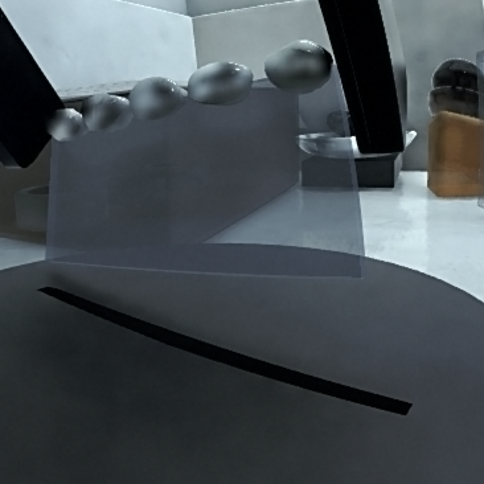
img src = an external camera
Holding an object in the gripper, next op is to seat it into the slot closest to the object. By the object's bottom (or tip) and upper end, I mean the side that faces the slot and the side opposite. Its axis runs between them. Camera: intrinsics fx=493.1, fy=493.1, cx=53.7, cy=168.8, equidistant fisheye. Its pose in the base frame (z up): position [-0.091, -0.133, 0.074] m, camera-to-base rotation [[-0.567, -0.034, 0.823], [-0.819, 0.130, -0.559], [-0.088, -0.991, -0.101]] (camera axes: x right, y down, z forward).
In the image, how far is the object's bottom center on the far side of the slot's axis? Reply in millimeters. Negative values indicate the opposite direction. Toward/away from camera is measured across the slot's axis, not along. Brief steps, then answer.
Bottom at (165, 272), slot at (175, 339)
Gap along the axis ≈ 6.6 mm
Pushed straight in, it lands at (166, 305)
Its miss has a component of 34.1 px farther from the camera
Scale that way ≈ 2.34 px/mm
Offset = 34.1 / 2.34 = 14.6 mm
Final answer: 14.6
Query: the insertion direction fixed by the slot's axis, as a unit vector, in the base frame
[0.00, 0.00, -1.00]
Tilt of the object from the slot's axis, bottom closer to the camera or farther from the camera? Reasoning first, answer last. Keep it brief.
If it were straight, the object would be seen about 71° from end-on
It's seen about 82° from end-on
Its upper end leans 82 - 71 = 11° farther from the camera, so its bottom points closer to the camera
Final answer: Closer
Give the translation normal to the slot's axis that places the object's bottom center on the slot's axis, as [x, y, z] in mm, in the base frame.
[-11.1, 9.6, 0.0]
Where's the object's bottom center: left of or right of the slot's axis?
Left
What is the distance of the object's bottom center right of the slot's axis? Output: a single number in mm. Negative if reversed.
-1.6
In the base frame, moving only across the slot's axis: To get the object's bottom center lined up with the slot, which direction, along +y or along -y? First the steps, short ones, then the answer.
Move right ≈ 1.6 mm, along [-0.73, -0.68, 0.00]
Move farther from the camera ≈ -14.6 mm, along [0.68, -0.73, 0.00]
y: 1.6 × -0.68 + -14.6 × -0.73 = 9.6 mm
Final answer: +y
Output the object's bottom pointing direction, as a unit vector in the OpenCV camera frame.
[0.05, 1.00, -0.08]
